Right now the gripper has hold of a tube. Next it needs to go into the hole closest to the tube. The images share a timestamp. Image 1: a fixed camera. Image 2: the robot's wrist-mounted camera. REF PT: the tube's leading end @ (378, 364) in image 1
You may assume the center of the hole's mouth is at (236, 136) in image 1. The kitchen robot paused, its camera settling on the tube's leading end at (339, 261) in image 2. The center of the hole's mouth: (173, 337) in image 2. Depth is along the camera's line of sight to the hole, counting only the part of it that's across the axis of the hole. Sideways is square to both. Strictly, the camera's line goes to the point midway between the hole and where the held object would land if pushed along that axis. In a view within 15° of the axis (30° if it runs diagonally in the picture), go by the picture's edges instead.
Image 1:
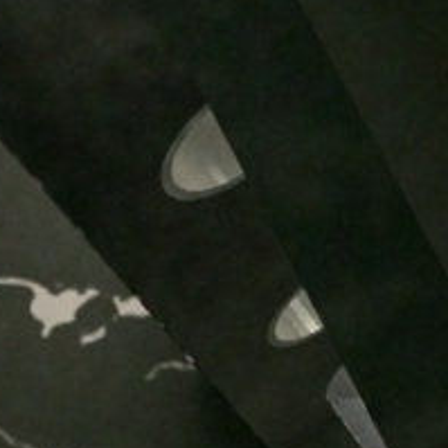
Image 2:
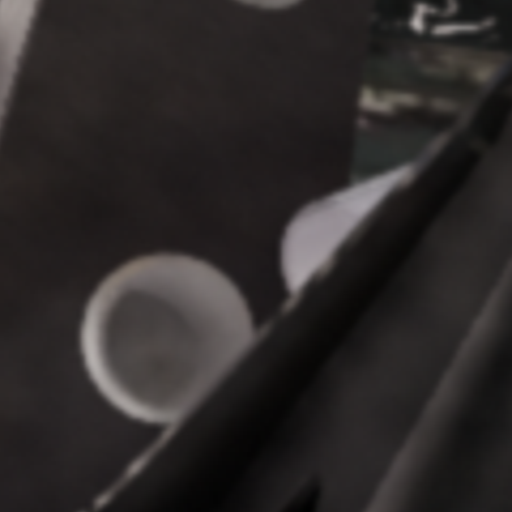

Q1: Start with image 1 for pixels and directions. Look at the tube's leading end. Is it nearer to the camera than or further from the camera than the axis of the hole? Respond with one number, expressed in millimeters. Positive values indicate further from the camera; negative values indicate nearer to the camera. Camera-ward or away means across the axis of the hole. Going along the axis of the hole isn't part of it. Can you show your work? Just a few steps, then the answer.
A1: Image 1: leading end at (378, 364), hole at (236, 136)
Image 2: leading end at (339, 261), hole at (173, 337)
Let g be the gap along the axis, d the offset away from image 1's camera, and s the offset to the right in image 1
s ≈ -3.5 mm
In image 1 it looks 26.0 mm out along the axis: 0.89 g + 0.46 d + 0.01 s = 26.0
In image 2 it looks -0.1 mm across the axis (down is positive): -0.85 d - 0.53 s = -0.1
Solving: g = 28.1 mm, d = 2.3 mm
Answer: 2.3
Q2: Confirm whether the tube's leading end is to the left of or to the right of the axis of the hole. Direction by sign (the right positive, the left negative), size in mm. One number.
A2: -3.5
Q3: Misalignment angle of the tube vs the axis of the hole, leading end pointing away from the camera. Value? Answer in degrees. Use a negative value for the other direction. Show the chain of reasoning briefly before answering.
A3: Leading end at (378, 364)
10 mm back along its center line: (439, 445)
If it were straight, that would be at (443, 444)
The difference has a component of 1.4 px nearer to the camera
At about 2.67 px/mm, that's 1.4 / 2.67 = 0.5 mm
Its back end leans asin(0.5 / 10) = 3° that way, so its leading end points further from the camera
Answer: 3
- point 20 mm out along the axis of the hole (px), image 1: (351, 274)
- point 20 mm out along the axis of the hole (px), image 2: (262, 297)
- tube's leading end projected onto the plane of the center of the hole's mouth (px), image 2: (206, 321)
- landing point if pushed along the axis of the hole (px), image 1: (217, 164)
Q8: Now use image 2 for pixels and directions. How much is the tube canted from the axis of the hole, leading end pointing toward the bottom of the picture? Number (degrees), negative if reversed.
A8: -3
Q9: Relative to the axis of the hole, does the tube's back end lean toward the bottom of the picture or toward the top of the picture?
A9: down
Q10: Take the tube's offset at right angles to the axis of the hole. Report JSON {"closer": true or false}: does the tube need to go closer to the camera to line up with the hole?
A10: {"closer": true}
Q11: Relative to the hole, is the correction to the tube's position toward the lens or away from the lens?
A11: Toward the lens
